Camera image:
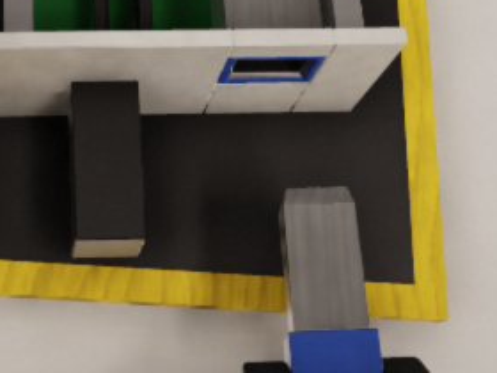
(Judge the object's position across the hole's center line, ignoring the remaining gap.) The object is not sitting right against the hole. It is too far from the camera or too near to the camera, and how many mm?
Too far from the camera, by 2.3 mm.
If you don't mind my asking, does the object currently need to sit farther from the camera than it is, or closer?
closer
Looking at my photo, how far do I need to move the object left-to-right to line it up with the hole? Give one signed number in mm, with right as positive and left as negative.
-5.1 mm
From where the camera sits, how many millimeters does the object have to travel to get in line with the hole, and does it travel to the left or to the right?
5.1 mm, to the left
